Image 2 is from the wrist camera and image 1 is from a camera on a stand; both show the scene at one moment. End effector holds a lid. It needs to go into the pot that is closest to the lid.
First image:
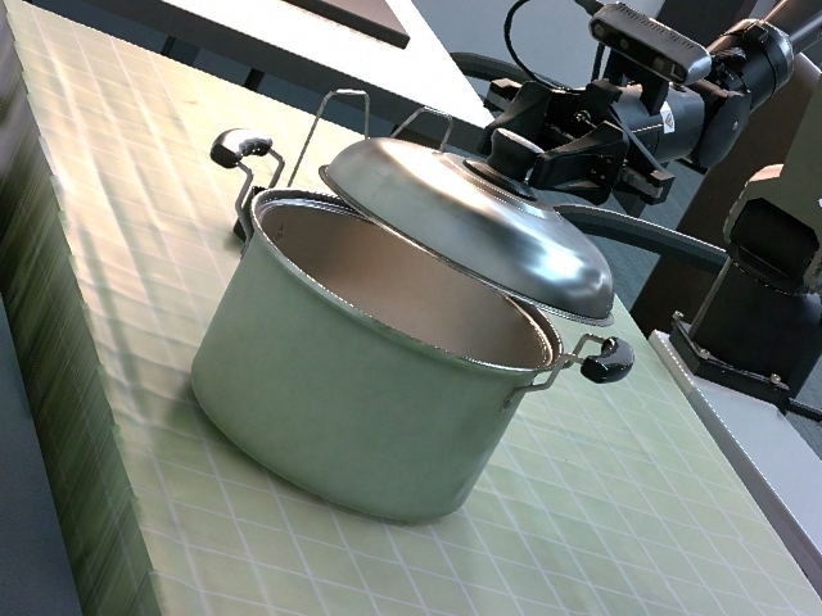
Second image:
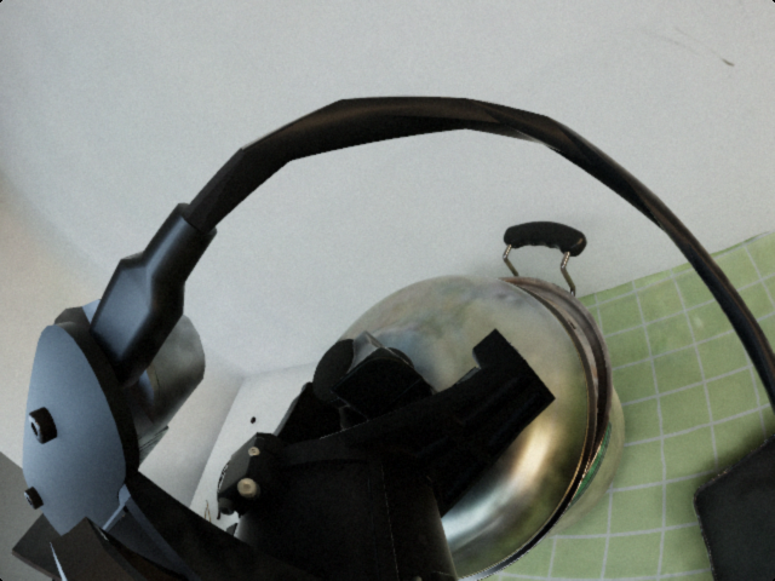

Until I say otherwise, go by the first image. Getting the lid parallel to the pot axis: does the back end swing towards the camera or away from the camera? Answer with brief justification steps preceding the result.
If it were straight, the lid would be seen about 74° from end-on
It's seen about 81° from end-on
Its back end leans 81 - 74 = 7° away from the camera, so its leading end points towards the camera
Answer: towards

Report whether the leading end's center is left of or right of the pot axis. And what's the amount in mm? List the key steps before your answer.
Leading end at (466, 245), pot at (409, 275)
Gap along the axis ≈ 32.5 mm
Pushed straight in, it lands at (444, 287)
Its miss has a component of 36.4 px right
Scale that way ≈ 1.53 px/mm
Offset = 36.4 / 1.53 = 23.8 mm
Answer: right, 23.8 mm

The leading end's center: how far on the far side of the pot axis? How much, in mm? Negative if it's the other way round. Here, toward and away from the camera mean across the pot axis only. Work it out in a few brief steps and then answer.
The first image: leading end at (466, 245), pot at (409, 275)
The second image: leading end at (422, 418), pot at (457, 399)
Let g be the gap along the axis, d the offset away from the first image's camera, and s the offset to the right in the first image
s ≈ 23.8 mm
In the first image it looks 34.4 mm out along the axis: 0.96 g + 0.3 d = 34.4
In the second image it looks 11.7 mm out along the axis: 0.68 g - 0.73 d - 0.08 s = 11.7
Solving: g = 32.3 mm, d = 11.4 mm
Answer: 11.4
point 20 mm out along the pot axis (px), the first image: (422, 249)
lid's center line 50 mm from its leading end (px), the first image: (501, 177)
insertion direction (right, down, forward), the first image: [-0.44, 0.85, 0.31]
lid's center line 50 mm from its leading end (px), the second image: (371, 390)
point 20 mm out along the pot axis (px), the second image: (441, 389)
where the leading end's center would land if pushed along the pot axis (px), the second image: (451, 433)
